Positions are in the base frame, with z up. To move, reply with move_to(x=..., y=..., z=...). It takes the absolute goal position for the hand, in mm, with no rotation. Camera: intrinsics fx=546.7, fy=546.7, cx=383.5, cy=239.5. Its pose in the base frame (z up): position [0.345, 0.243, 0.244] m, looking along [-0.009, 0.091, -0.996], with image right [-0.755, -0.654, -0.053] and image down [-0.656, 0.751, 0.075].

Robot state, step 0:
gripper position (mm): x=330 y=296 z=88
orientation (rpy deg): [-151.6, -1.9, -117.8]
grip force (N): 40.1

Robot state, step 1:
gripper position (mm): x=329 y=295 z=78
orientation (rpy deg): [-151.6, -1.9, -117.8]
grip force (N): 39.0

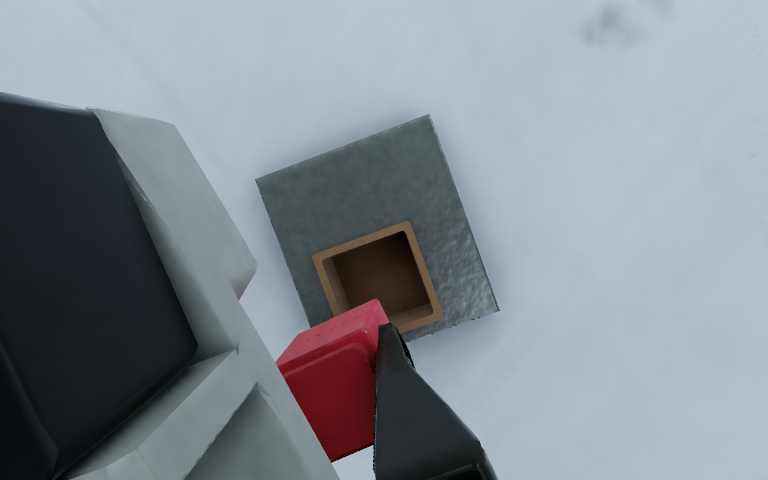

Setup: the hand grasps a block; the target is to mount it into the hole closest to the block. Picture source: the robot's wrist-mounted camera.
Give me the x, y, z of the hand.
x=329 y=295 z=78

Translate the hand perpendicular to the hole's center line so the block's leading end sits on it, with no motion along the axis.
move_to(x=338, y=277, z=78)

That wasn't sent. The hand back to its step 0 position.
move_to(x=330, y=296, z=88)
